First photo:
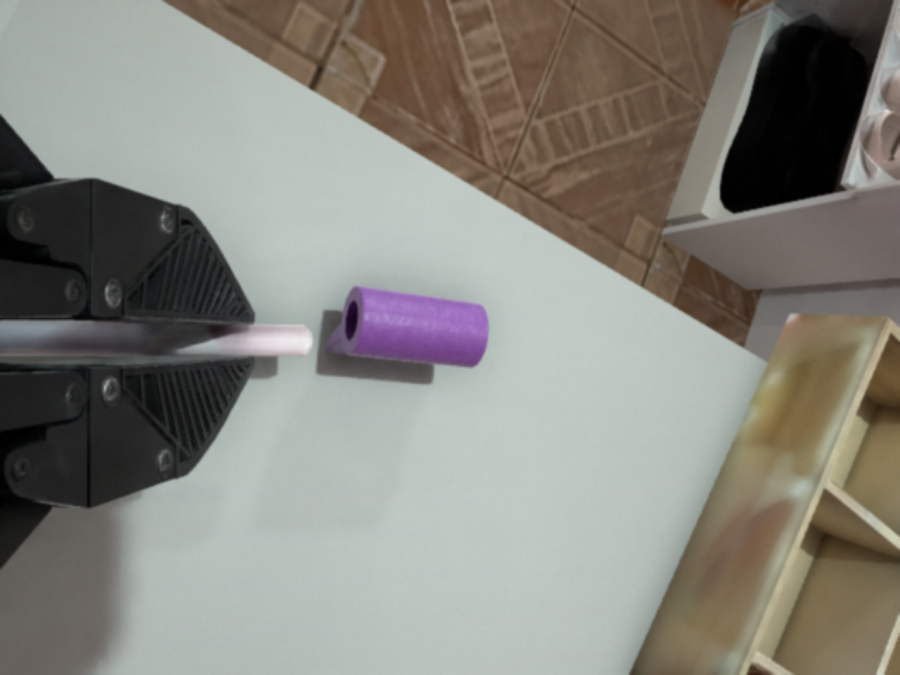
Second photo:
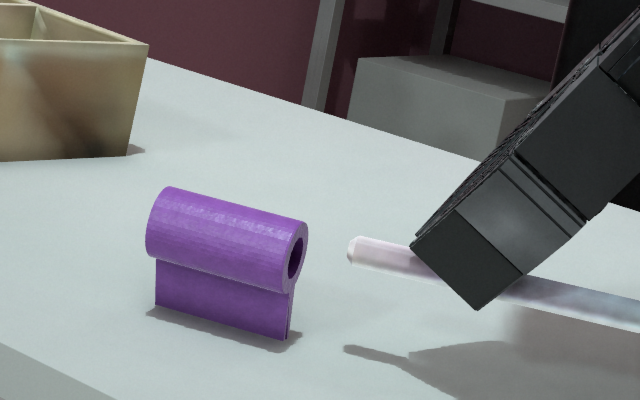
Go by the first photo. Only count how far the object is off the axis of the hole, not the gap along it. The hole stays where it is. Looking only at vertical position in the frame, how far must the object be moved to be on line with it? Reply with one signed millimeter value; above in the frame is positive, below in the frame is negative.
+7.5 mm

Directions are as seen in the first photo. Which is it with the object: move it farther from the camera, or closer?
Move it farther from the camera, 4.7 mm.

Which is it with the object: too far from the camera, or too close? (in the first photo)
Too close to the camera, 4.7 mm.

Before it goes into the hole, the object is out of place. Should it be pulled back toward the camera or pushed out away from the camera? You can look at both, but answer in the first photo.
Pushed out

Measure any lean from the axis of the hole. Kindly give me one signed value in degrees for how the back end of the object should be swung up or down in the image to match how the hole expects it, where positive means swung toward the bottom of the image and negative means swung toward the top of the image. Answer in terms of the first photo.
-6°

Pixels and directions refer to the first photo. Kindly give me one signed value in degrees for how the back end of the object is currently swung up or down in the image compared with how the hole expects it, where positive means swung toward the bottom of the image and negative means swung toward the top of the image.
+6°

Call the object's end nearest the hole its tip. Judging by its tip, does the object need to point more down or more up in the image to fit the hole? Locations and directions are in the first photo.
down
